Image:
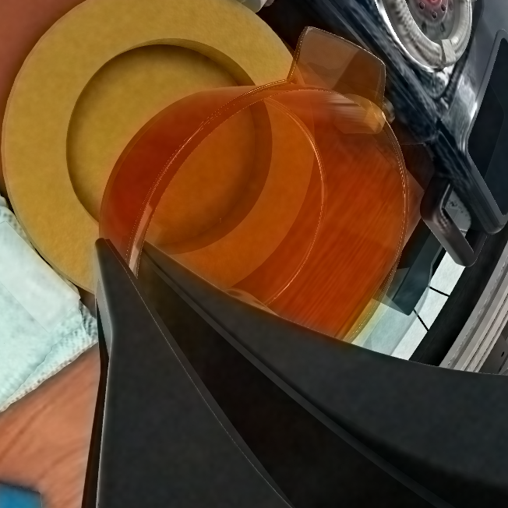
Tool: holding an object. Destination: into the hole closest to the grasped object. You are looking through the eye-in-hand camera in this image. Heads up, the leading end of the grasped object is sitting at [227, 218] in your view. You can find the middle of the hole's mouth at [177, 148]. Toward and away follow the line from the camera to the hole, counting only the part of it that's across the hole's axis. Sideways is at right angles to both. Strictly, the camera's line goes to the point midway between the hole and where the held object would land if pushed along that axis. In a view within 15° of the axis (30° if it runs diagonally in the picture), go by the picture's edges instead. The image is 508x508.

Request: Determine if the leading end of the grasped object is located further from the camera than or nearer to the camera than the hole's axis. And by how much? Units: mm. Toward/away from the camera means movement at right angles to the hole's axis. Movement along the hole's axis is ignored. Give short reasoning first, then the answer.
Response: Leading end at [227, 218], hole at [177, 148]
Gap along the axis ≈ 38.6 mm
Pushed straight in, it lands at [185, 196]
Its miss has a component of 24.5 px further from the camera
Scale that way ≈ 2.33 px/mm
Offset = 24.5 / 2.33 = 10.5 mm
Answer: Further, 10.5 mm
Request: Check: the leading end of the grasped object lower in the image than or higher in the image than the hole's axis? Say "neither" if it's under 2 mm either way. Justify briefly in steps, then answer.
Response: Leading end at [227, 218], hole at [177, 148]
Gap along the axis ≈ 38.6 mm
Pushed straight in, it lands at [185, 196]
Its miss has a component of 41.6 px toward the bottom of the picture
Scale that way ≈ 2.5 px/mm
Offset = 41.6 / 2.5 = 16.6 mm
Answer: Lower
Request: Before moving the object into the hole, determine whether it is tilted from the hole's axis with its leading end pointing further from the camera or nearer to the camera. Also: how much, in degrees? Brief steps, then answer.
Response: If it were straight, the object would be seen about 30° from end-on
It's seen about 35° from end-on
Its rear end leans 35 - 30 = 5° further from the camera, so its leading end points nearer to the camera
Answer: Nearer, 5°
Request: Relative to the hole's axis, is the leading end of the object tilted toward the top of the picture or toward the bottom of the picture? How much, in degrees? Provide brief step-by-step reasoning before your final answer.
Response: Leading end at [227, 218]
30 mm back along its center line: [283, 250]
If it were straight, that would be at [278, 244]
The difference has a component of 4.7 px toward the bottom of the picture
At about 3.88 px/mm, that's 4.7 / 3.88 = 1.2 mm
Its rear end leans asin(1.2 / 30) = 2° that way, so its leading end points toward the top of the picture
Answer: Up, 2°
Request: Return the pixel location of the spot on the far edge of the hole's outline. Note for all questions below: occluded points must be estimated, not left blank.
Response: [264, 184]
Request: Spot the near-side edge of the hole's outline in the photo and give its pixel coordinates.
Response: [74, 105]
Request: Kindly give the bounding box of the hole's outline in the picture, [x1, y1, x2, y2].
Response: [66, 38, 272, 254]
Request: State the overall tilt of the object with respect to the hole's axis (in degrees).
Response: 5°
